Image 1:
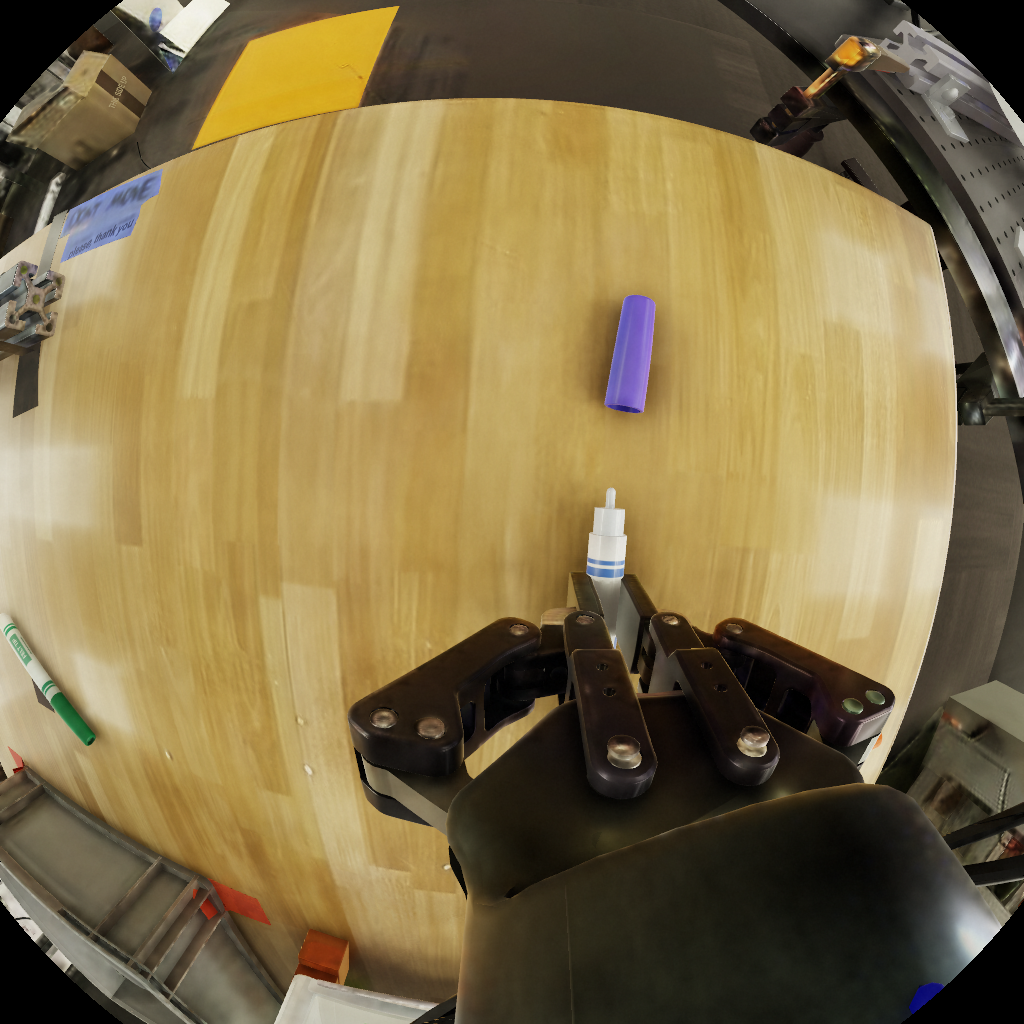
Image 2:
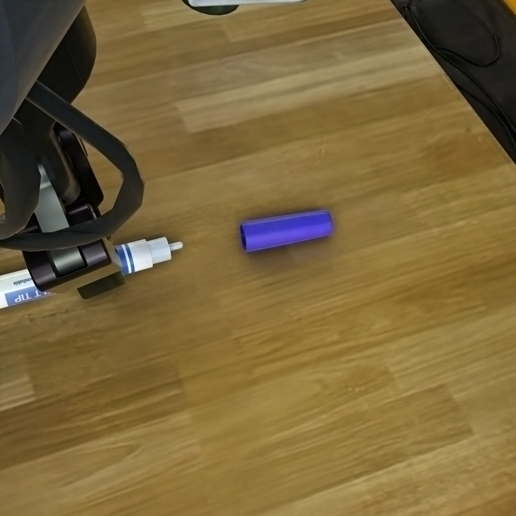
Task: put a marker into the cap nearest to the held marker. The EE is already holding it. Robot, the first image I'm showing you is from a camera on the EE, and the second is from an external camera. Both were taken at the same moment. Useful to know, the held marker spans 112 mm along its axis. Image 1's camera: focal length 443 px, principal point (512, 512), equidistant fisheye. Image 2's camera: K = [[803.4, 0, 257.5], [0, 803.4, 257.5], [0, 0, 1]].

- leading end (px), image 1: (611, 487)
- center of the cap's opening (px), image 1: (623, 408)
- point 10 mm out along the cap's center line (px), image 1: (619, 434)
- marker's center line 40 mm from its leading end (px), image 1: (603, 593)
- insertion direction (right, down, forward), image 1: [0.18, -0.98, -0.11]
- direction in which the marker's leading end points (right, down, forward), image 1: [0.05, -1.00, -0.08]
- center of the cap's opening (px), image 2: (243, 237)
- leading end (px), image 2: (182, 244)
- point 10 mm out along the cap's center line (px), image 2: (223, 240)
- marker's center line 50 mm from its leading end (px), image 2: (81, 270)
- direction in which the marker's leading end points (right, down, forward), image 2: [0.93, -0.26, 0.26]
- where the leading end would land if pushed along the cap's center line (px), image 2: (243, 233)
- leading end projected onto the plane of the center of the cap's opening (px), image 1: (625, 407)
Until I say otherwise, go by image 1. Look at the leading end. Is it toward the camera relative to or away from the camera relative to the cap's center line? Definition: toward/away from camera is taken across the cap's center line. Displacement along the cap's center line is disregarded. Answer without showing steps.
toward
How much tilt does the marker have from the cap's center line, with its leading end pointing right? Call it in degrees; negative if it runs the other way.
-8
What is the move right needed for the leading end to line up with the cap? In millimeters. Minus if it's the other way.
-0.6
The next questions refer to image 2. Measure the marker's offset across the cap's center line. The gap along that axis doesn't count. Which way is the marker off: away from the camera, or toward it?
toward
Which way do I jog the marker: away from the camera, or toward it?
away
